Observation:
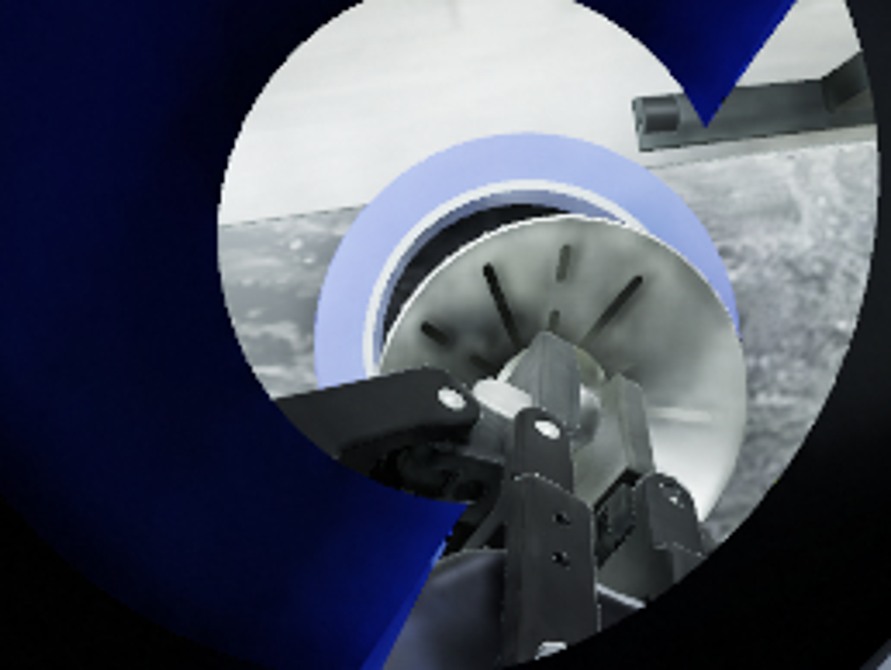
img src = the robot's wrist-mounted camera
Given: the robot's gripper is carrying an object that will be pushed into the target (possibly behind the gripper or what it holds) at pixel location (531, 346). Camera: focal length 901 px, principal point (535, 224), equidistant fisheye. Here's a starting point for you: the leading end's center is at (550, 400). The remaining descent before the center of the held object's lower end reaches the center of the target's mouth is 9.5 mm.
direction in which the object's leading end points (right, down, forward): [-0.24, 0.03, 0.97]
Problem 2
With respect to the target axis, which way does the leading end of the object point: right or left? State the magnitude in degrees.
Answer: Unclear from this view: somewhere between 43° left and 3° left. A closer look or another angle would help.
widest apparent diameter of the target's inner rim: 315 px
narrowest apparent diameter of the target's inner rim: 309 px
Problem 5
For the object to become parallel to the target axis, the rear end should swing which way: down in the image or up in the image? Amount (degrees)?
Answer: Hard to tell from this view: somewhere between 21° up and 19° down. I'd look again from closer, or from another side.
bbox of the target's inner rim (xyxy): [373, 190, 685, 502]
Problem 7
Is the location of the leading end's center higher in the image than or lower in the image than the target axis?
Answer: lower
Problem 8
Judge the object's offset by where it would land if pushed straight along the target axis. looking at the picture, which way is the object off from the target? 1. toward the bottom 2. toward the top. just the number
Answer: 1
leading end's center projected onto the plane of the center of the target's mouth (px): (546, 397)
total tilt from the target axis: 10°
